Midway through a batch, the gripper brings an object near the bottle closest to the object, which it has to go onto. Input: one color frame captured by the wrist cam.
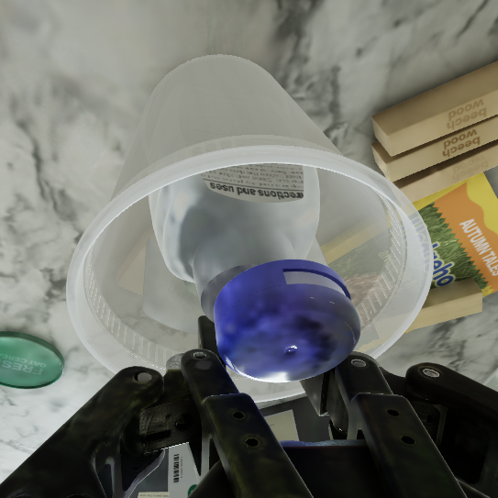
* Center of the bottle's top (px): x=249, y=300
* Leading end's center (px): x=279, y=307
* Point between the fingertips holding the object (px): x=251, y=336
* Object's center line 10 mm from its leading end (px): x=286, y=333
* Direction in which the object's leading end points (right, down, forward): [-0.03, -0.68, 0.73]
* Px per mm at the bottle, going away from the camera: 2.2
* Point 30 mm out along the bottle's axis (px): x=265, y=386
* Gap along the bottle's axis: 3 mm
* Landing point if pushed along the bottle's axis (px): x=277, y=298
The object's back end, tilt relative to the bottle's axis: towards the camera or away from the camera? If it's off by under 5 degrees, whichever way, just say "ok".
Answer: ok
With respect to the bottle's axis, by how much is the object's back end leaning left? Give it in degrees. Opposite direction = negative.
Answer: -0.3
